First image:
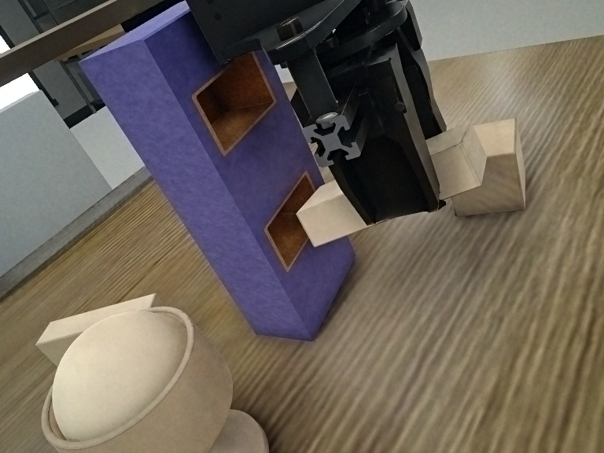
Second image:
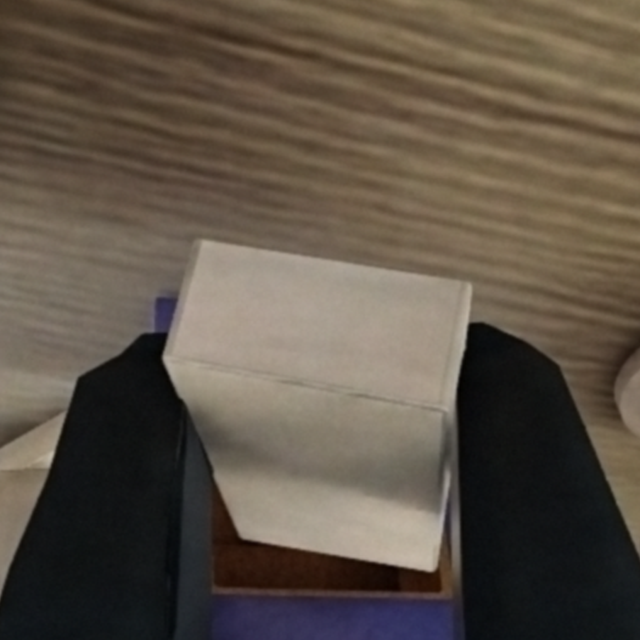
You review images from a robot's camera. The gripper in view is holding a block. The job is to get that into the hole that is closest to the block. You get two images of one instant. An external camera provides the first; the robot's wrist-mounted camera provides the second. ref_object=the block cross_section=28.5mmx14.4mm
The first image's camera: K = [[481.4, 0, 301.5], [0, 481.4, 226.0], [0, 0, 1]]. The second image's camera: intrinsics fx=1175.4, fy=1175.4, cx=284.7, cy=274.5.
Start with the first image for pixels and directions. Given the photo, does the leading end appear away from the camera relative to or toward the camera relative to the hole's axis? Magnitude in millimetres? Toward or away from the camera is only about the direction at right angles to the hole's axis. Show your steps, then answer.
The first image: leading end at (316, 215), hole at (297, 219)
The second image: leading end at (343, 507), hole at (324, 528)
Let g be the gap along the axis, d the offset away from the first image's camera, and s the offset downward in the first image
s ≈ -1.2 mm
In the first image it looks 7.2 mm out along the axis: 0.82 g + 0.57 d = 7.2
In the second image it looks 1.7 mm across the axis (right is positive): -0.95 d + 0.32 s = 1.7
Solving: g = 10.3 mm, d = -2.2 mm
=> 2.2 mm toward
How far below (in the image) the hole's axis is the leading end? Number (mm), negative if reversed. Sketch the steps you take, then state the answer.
Leading end at (316, 215), hole at (297, 219)
Gap along the axis ≈ 10.2 mm
Pushed straight in, it lands at (294, 216)
Its miss has a component of 3.0 px up in the image
Scale that way ≈ 2.58 px/mm
Offset = 3.0 / 2.58 = 1.2 mm
=> -1.2
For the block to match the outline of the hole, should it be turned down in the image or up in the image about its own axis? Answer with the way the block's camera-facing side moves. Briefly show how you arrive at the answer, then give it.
Across its leading end, its midline runs from (307, 199) to (325, 232)
Matched to the hole, that would run from (306, 201) to (326, 229)
So it's rolled about 14° up in the image
=> Down
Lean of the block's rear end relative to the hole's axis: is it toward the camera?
No
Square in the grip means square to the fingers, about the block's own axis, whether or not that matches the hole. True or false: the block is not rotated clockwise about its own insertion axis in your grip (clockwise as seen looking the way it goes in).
False
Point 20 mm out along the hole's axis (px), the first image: (342, 217)
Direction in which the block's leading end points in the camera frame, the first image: [-0.80, 0.32, 0.50]
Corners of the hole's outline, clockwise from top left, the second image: (211, 467), (427, 476), (443, 593), (211, 587)
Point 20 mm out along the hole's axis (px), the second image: (347, 457)
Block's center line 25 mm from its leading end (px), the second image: (334, 446)
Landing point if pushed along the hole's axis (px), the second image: (331, 542)
